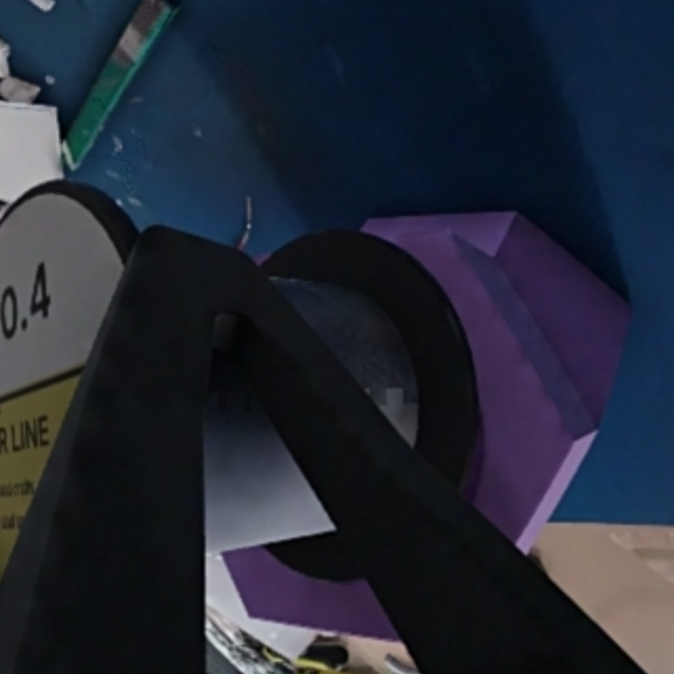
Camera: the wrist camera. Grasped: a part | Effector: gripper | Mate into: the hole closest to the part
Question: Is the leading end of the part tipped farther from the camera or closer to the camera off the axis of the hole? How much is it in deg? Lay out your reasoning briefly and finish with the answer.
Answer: Leading end at (330, 406)
50 mm back along its center line: (108, 414)
If it were straight, that would be at (165, 413)
The difference has a component of 64.6 px farther from the camera
At about 5.04 px/mm, that's 64.6 / 5.04 = 12.8 mm
Its rear end leans asin(12.8 / 50) = 15° that way, so its leading end points closer to the camera
Answer: closer, 15 degrees
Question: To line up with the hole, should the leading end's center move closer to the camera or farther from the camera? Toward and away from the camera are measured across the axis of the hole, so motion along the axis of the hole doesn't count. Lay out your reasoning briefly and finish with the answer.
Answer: Leading end at (330, 406), hole at (344, 441)
Gap along the axis ≈ 38.3 mm
Pushed straight in, it lands at (402, 403)
Its miss has a component of 60.8 px closer to the camera
Scale that way ≈ 3.68 px/mm
Offset = 60.8 / 3.68 = 16.5 mm
Answer: farther
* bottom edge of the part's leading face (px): (339, 580)
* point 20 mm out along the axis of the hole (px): (305, 447)
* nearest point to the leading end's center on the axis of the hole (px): (262, 452)
